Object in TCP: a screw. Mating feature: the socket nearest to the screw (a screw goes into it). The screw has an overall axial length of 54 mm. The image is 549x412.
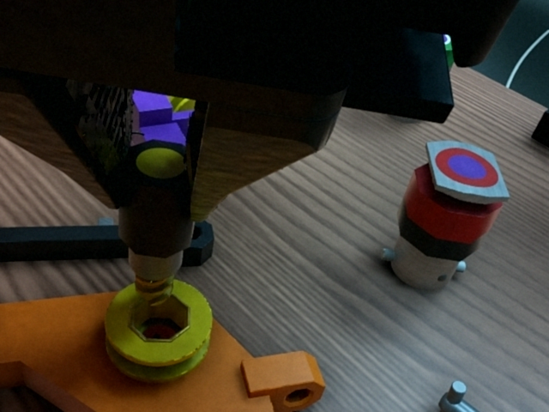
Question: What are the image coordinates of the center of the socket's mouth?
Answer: (159, 316)
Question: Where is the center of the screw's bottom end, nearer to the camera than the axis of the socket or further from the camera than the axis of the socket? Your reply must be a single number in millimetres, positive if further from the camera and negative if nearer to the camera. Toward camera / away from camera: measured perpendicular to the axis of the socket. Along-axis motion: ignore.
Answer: 6.2
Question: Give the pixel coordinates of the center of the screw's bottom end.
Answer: (153, 292)
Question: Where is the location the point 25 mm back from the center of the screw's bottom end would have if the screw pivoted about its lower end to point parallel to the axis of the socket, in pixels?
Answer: (155, 238)
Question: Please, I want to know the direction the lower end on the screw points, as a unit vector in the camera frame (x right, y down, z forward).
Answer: [-0.17, 0.74, 0.65]
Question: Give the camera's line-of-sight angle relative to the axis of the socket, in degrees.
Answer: 38
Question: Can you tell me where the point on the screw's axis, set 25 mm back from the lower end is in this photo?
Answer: (156, 238)
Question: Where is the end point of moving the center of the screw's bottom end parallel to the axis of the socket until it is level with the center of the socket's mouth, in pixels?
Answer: (153, 300)
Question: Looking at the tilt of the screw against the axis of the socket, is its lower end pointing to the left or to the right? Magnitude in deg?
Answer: 1 degree left
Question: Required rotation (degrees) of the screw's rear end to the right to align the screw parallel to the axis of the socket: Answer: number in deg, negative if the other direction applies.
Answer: -1
